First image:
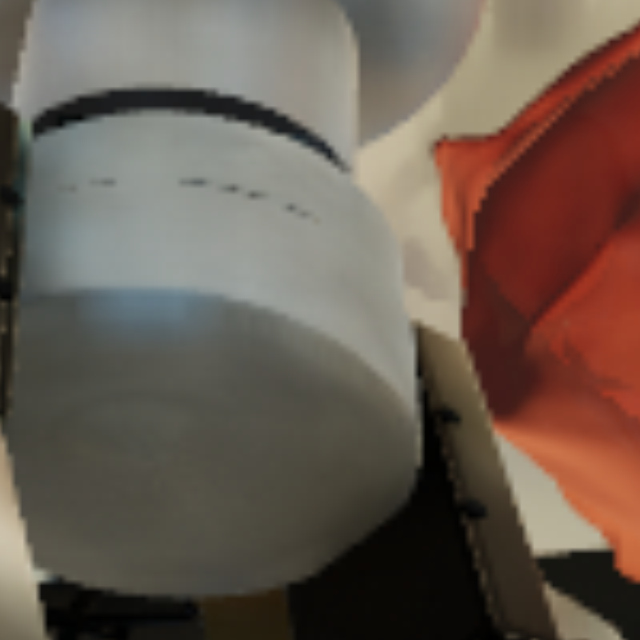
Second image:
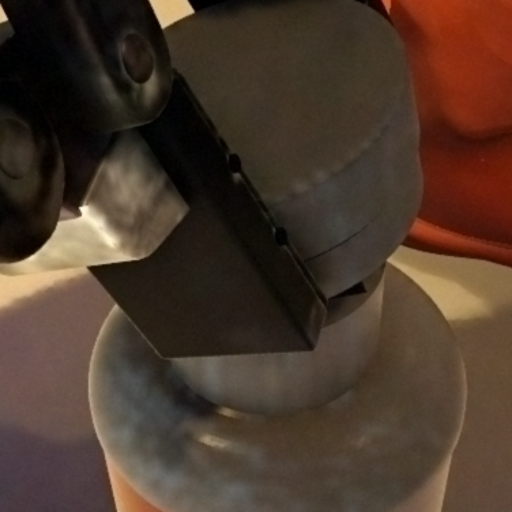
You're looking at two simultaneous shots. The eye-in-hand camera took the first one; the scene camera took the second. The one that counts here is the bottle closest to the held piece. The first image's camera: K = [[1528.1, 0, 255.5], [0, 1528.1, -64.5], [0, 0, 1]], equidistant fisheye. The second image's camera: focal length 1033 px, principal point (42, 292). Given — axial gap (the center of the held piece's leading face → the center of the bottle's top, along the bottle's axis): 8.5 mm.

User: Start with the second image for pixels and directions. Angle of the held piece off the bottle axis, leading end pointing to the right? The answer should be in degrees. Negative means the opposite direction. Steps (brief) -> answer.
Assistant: Leading end at (269, 201)
10 mm back along its center line: (251, 146)
If it were straight, that would be at (268, 142)
The difference has a component of 16.9 px to the left
At about 8.18 px/mm, that's 16.9 / 8.18 = 2.1 mm
Its rear end leans asin(2.1 / 10) = 12° that way, so its leading end points to the right
Final answer: 12
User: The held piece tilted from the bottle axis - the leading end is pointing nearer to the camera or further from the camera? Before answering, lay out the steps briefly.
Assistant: Leading end at (269, 201)
10 mm back along its center line: (251, 146)
If it were straight, that would be at (268, 142)
The difference has a component of 2.6 px nearer to the camera
At about 5.07 px/mm, that's 2.6 / 5.07 = 0.5 mm
Its rear end leans asin(0.5 / 10) = 3° that way, so its leading end points further from the camera
Final answer: further
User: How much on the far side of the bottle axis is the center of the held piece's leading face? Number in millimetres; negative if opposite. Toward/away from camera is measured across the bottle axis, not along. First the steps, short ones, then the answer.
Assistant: The second image: leading end at (269, 201), bottle at (267, 251)
The first image: leading end at (175, 285), bottle at (176, 198)
Let g be the gap along the axis, d the offset away from the second image's camera, and s the offset to the right in the second image
s ≈ 0.4 mm
In the second image it looks 6.6 mm out along the axis: 0.71 g + 0.7 d = 6.6
In the first image it looks 0.7 mm across the axis (right is positive): 0.98 d - 0.21 s = 0.7
Solving: g = 8.5 mm, d = 0.8 mm
Final answer: 0.8
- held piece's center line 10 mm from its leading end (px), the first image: (166, 375)
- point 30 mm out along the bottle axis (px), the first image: (145, 516)
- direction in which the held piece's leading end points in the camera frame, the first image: [0.03, -0.55, 0.84]
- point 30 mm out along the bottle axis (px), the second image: (263, 69)
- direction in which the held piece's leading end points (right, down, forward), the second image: [0.37, 0.63, 0.68]
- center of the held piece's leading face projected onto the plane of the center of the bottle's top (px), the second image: (270, 247)
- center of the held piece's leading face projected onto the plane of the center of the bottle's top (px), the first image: (183, 203)
